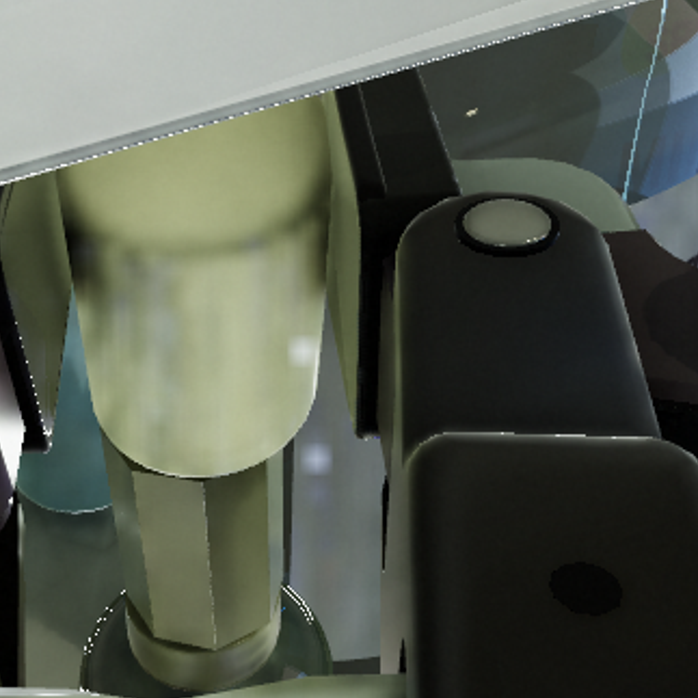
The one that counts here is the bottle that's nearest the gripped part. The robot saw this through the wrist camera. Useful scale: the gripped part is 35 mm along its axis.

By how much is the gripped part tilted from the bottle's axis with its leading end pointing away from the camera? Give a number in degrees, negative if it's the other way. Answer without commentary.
11

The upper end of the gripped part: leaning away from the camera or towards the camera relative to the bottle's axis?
towards
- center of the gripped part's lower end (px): [203, 387]
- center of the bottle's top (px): [190, 416]
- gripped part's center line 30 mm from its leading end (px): [188, 186]
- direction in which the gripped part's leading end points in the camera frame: [0.11, 0.59, 0.80]
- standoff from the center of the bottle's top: 4.1 mm
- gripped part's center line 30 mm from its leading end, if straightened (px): [186, 148]
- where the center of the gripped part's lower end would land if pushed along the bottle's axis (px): [205, 414]
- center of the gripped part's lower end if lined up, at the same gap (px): [188, 389]
